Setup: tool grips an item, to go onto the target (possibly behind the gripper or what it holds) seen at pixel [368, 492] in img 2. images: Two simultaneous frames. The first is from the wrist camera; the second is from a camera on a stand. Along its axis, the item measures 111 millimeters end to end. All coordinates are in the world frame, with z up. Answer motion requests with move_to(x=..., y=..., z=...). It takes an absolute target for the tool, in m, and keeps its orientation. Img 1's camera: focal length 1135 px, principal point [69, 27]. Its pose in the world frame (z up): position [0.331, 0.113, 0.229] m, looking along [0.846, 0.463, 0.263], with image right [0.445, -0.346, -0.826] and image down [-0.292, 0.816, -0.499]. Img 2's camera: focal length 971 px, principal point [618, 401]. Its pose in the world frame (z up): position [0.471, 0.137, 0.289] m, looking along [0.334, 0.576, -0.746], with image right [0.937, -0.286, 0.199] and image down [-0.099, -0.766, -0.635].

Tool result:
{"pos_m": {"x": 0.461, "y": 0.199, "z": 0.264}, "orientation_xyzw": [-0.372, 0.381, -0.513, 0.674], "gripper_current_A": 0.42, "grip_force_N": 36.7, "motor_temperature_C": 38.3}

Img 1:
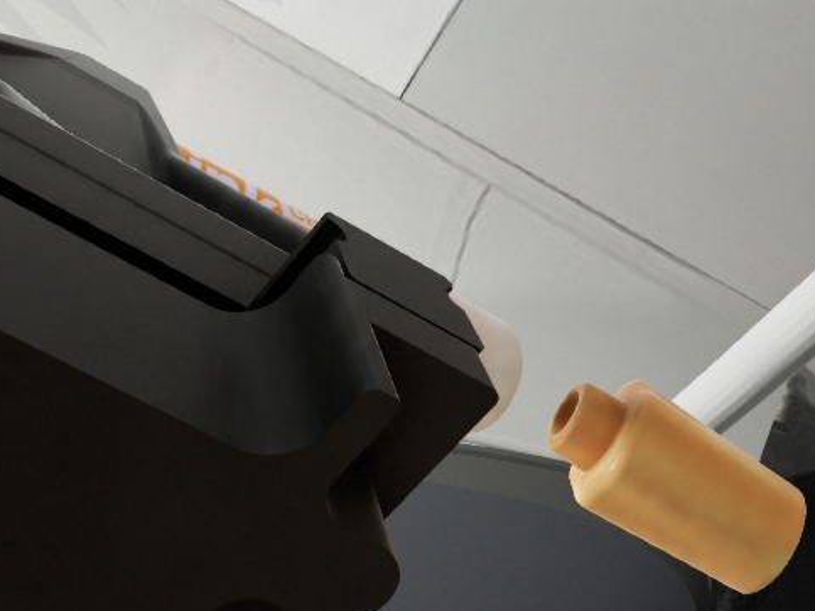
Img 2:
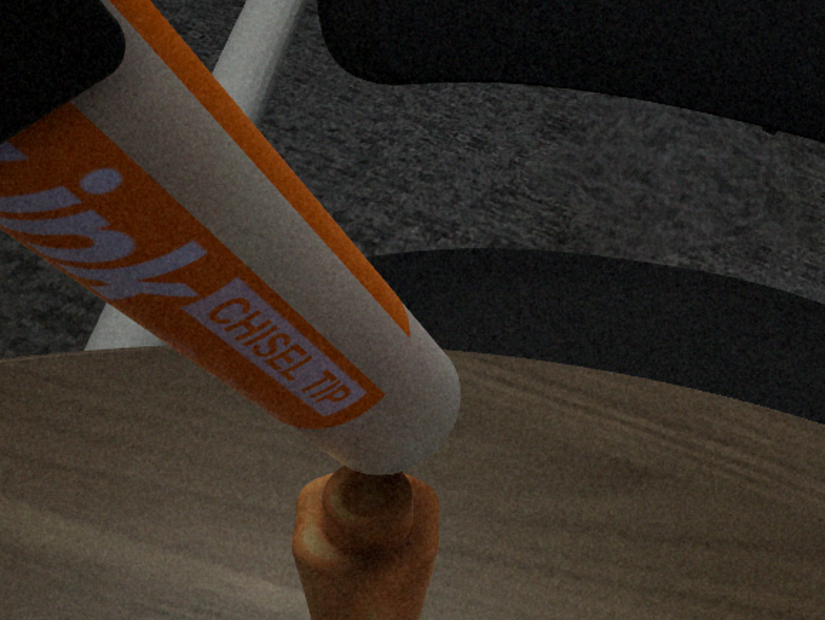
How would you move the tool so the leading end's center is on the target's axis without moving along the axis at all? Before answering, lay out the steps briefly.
Now at {"x": 0.461, "y": 0.199, "z": 0.264}
Move by {"x": -0.003, "y": -0.004, "z": 0.000}
x: 0.461 - 0.003 = 0.458
y: 0.199 - 0.004 = 0.195
z: 0.264 + 0.000 = 0.264
Answer: move_to(x=0.458, y=0.195, z=0.264)
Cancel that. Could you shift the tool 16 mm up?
move_to(x=0.461, y=0.199, z=0.280)
